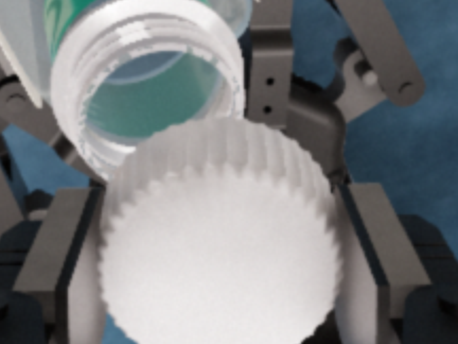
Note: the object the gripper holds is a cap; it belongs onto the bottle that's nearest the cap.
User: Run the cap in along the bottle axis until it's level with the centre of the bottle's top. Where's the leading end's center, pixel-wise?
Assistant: [185, 134]
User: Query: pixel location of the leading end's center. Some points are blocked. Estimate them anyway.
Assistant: [218, 217]
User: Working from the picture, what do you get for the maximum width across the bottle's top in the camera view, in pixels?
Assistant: 171 px
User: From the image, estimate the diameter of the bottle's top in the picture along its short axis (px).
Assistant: 145 px
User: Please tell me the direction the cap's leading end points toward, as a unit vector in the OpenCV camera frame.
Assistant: [-0.01, -0.35, 0.94]
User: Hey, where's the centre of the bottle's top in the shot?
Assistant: [162, 120]
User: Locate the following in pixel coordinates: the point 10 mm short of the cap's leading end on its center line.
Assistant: [218, 258]
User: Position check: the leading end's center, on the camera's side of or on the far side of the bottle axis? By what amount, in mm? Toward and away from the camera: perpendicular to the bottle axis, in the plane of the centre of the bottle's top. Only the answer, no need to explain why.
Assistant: far side, 4.6 mm
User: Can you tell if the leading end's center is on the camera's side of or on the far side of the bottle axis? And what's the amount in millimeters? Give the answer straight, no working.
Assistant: far side, 4.6 mm
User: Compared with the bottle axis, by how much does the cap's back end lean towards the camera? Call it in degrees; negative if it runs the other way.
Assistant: 4
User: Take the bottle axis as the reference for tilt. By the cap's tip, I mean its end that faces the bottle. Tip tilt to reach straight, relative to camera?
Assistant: 4° toward the camera.
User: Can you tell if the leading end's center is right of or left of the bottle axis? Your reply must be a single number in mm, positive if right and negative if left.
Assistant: 3.1
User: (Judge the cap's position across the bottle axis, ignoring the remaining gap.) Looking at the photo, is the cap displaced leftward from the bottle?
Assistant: No
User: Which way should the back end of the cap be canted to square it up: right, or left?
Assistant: It should be canted right.
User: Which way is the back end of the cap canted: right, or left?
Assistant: It's canted left.
